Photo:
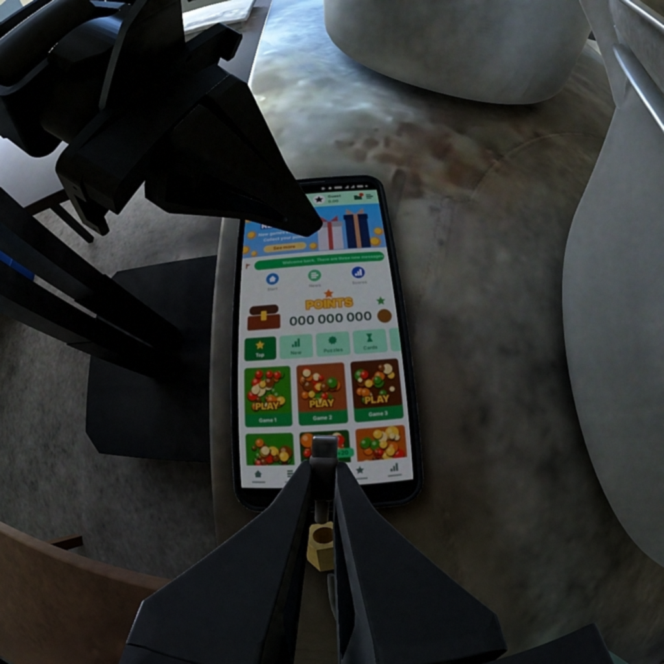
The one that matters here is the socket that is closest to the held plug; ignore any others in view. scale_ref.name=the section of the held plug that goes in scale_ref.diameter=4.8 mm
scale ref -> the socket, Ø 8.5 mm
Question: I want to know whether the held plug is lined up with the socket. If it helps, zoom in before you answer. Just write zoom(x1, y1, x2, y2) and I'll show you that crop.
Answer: zoom(260, 450, 370, 560)
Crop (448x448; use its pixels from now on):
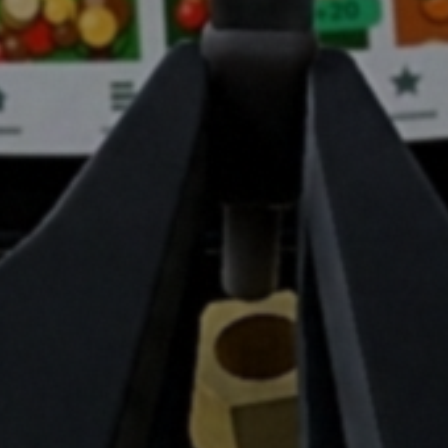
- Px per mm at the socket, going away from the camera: 7.9
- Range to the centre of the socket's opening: 12.7 cm

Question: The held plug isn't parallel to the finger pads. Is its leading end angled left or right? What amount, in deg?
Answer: 0.1° right

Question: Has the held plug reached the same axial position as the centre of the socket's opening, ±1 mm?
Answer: No
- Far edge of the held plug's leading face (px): (247, 265)
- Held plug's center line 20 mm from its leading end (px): (257, 117)
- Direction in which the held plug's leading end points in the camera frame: [-0.05, 0.97, 0.24]
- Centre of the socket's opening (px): (260, 346)

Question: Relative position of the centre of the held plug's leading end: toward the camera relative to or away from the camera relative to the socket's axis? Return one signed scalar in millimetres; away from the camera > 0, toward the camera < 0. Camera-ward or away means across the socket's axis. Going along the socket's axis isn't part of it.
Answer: 2.8

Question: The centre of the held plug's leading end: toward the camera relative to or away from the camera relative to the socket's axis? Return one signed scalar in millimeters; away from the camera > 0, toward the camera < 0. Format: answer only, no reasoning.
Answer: 2.8

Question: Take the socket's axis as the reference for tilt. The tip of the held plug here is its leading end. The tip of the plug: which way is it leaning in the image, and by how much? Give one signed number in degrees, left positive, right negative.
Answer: 7.0°

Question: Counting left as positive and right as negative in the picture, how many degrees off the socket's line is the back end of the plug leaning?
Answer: -7.0°
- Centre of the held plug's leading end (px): (249, 283)
